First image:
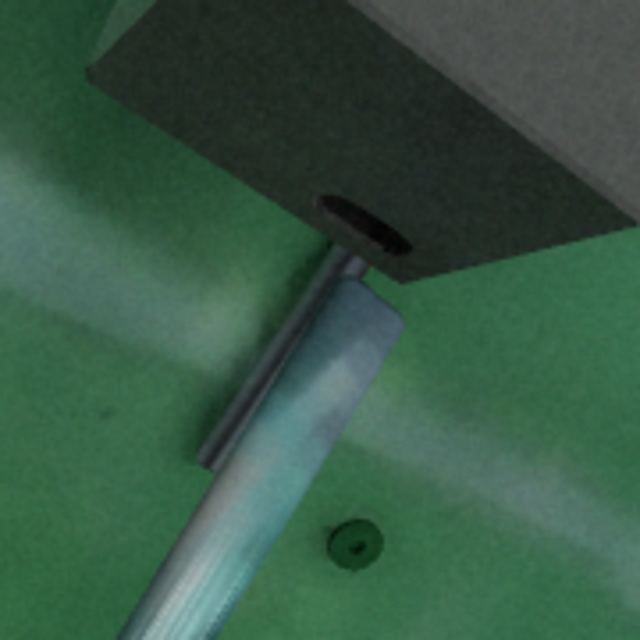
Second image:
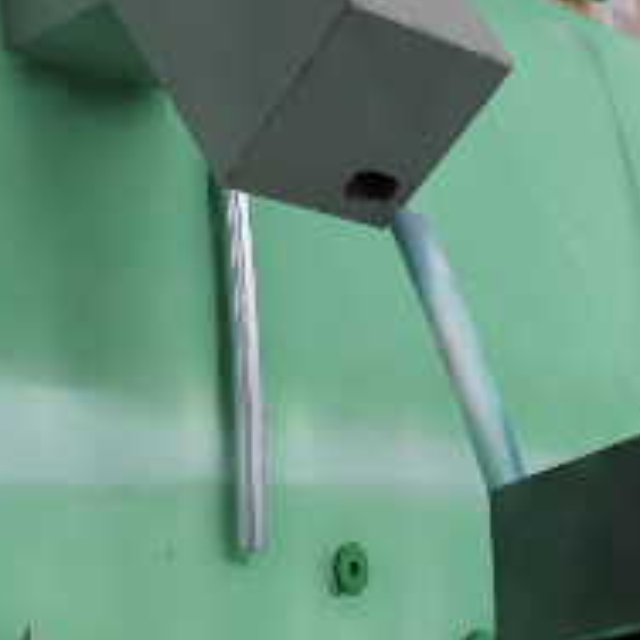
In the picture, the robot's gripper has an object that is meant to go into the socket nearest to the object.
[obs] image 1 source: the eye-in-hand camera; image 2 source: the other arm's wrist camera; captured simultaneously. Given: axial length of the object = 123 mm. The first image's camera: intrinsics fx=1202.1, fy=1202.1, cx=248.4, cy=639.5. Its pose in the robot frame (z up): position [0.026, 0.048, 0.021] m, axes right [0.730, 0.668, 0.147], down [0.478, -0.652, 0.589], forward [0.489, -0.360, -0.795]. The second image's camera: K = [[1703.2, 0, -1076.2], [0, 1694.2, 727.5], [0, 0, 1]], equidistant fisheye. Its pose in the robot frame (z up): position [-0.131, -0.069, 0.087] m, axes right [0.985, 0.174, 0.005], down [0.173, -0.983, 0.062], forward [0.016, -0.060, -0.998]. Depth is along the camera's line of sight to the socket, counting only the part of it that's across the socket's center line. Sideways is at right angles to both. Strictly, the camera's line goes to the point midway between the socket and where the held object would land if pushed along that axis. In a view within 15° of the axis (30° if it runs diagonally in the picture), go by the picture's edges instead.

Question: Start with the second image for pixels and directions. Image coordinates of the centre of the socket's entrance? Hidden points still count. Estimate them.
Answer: (371, 188)
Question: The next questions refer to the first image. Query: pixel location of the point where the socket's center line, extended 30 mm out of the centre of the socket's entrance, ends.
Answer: (246, 494)
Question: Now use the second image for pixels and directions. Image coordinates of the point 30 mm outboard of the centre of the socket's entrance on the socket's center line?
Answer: (455, 340)
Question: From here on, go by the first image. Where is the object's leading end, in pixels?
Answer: (373, 298)
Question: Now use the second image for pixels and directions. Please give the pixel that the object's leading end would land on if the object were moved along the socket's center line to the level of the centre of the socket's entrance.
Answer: (389, 188)
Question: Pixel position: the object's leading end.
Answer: (407, 218)
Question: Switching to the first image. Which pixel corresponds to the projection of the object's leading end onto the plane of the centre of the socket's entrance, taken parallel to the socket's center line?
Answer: (397, 243)
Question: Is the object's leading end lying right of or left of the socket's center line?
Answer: right
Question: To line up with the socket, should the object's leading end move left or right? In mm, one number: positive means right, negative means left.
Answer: -4
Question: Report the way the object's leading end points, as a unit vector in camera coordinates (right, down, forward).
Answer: [0.52, -0.85, 0.04]
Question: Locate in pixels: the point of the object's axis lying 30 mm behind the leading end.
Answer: (221, 547)
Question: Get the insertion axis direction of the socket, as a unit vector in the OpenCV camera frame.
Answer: [0.39, -0.92, 0.04]
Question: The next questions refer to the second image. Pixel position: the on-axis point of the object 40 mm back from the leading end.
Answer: (489, 433)
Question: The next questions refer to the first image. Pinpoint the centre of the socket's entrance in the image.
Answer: (362, 225)
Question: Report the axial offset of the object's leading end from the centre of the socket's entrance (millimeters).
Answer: 6 mm
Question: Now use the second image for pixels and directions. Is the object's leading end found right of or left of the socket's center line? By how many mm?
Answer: right, 3 mm
